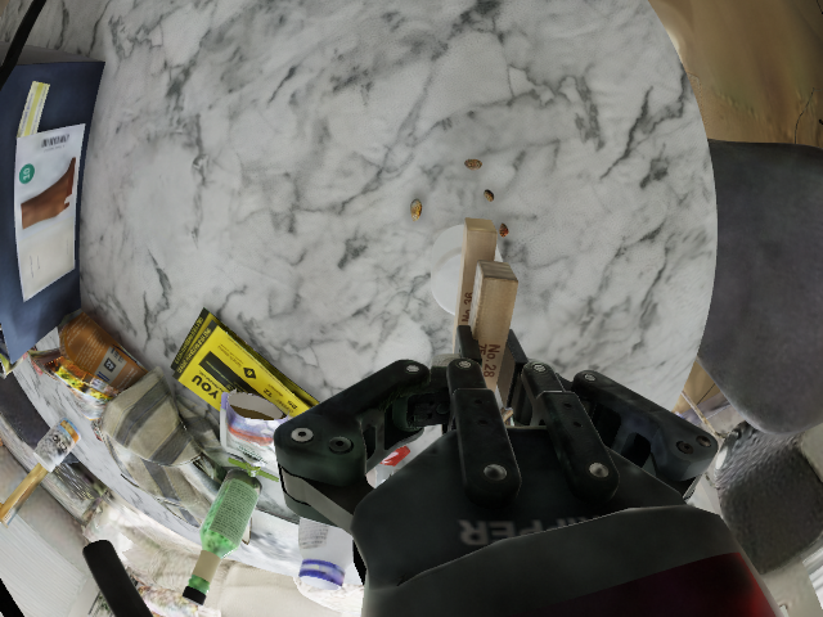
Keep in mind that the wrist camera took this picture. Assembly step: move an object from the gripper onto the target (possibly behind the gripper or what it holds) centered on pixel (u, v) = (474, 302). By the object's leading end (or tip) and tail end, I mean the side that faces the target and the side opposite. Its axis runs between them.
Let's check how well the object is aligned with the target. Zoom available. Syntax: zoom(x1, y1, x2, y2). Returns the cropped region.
zoom(340, 150, 630, 440)
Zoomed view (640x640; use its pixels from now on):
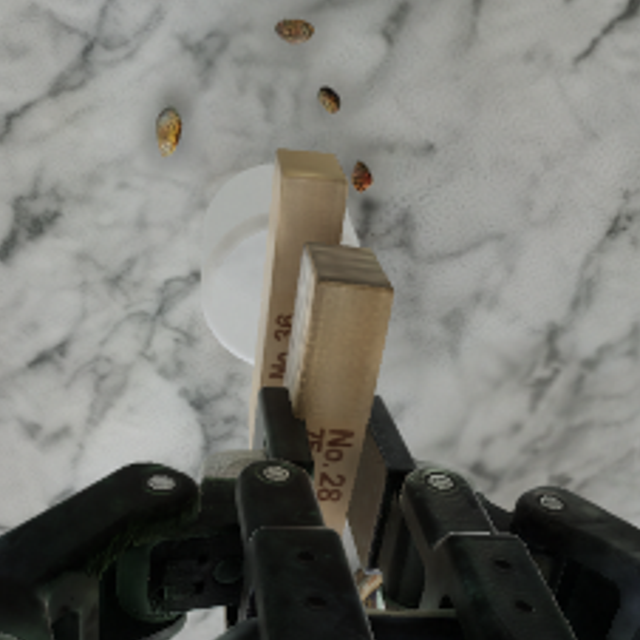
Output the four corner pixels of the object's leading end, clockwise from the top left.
(303, 239), (372, 247), (315, 542), (257, 537)
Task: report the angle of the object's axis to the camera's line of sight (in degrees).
29°
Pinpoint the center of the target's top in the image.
(296, 336)
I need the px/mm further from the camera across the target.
3.9
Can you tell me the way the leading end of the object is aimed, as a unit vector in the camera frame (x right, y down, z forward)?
[0.07, -0.41, 0.91]
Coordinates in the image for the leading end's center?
(311, 405)
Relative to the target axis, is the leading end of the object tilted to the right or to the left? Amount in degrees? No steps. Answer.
Left, 1°
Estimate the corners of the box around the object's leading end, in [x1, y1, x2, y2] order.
[257, 239, 372, 542]
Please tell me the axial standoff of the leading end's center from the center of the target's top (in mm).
12.1 mm
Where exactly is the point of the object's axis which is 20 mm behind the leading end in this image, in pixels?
(320, 453)
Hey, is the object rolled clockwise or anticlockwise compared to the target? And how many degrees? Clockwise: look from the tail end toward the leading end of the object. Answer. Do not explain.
Clockwise, 1°
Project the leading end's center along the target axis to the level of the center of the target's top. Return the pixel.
(307, 378)
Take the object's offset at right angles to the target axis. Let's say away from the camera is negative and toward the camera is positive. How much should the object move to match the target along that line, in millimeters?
+11.3 mm
